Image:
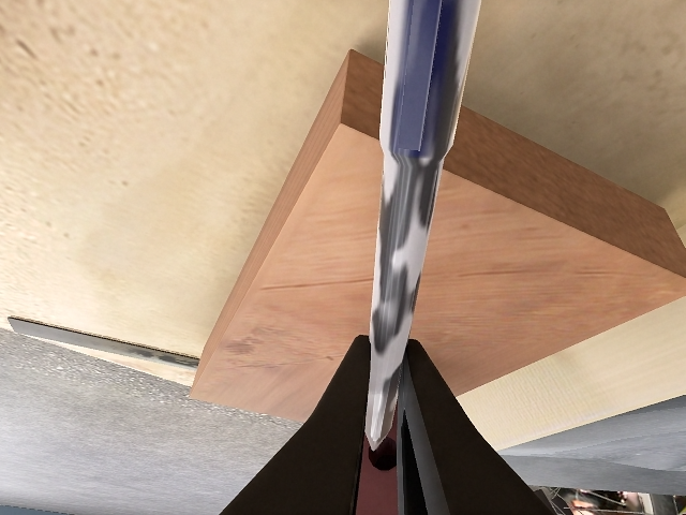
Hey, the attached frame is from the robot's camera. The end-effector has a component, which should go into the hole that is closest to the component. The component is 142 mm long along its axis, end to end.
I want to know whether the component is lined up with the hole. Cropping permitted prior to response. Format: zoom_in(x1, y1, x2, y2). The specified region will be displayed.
zoom_in(290, 385, 420, 515)
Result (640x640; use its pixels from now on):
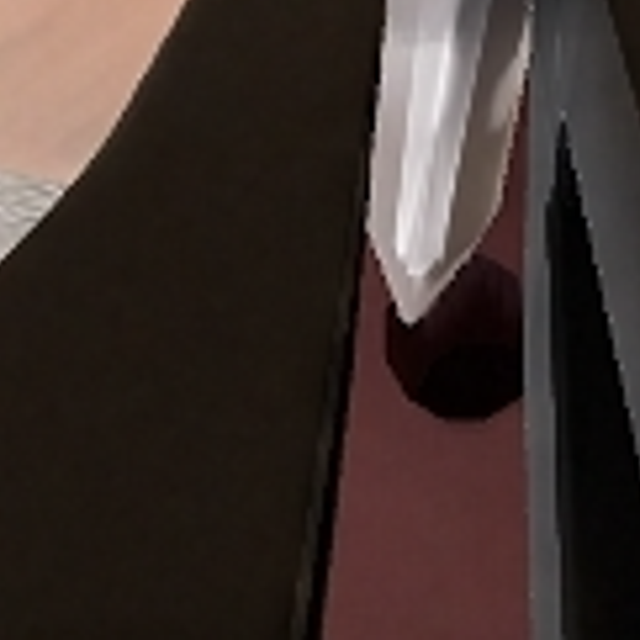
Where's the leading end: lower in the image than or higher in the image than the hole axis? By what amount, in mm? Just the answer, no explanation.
2.3 mm lower
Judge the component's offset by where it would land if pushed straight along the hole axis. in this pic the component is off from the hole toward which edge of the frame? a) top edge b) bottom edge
b
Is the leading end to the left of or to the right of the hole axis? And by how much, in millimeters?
2.2 mm left
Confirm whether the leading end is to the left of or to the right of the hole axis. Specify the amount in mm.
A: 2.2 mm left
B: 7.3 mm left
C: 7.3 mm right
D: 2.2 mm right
A
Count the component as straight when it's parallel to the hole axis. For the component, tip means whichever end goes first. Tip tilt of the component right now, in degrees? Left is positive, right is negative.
+9°
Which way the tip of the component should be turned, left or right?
It should be turned to the right.
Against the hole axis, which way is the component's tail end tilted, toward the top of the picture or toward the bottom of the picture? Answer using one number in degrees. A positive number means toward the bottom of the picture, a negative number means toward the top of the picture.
-11
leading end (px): (409, 315)
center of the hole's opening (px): (461, 334)
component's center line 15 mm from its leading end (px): (426, 194)
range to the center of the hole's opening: 15.2 cm
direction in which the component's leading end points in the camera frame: [-0.01, 0.75, 0.66]
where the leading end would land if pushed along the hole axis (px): (430, 374)
